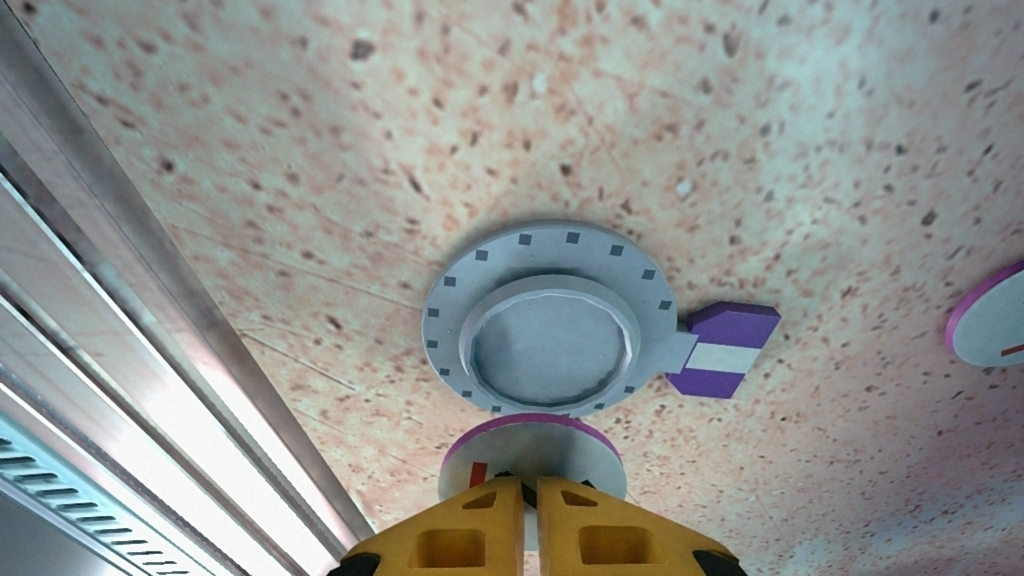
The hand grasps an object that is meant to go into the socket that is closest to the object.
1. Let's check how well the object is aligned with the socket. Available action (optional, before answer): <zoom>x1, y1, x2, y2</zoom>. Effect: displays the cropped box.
<zoom>370, 216, 730, 576</zoom>
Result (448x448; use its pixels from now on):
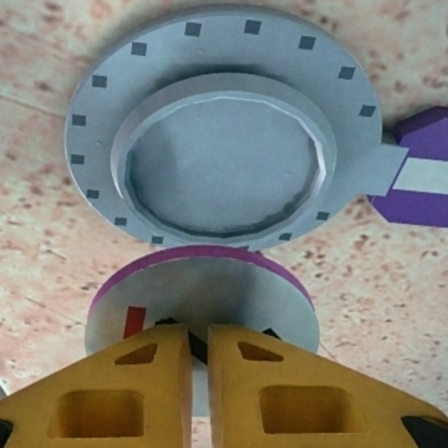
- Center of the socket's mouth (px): [224, 178]
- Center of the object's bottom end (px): [201, 329]
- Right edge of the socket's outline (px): [323, 172]
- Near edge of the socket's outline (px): [220, 98]
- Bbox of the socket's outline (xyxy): [127, 100, 323, 241]
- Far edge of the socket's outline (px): [227, 242]
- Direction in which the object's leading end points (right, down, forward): [0.00, -0.45, 0.89]
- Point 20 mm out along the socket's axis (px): [231, 254]
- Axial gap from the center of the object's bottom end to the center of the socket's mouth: 30.8 mm
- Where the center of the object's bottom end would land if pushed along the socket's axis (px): [196, 199]
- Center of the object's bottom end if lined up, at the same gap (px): [237, 307]
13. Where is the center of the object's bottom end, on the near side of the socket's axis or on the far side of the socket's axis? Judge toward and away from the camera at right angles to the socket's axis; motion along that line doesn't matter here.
Far side
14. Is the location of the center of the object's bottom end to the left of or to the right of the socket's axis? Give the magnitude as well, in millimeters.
6.5 mm left
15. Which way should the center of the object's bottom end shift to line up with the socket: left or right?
Right
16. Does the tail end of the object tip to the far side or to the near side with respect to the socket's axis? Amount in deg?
8° to the near side
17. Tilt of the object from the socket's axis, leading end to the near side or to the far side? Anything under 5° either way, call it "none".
Far side
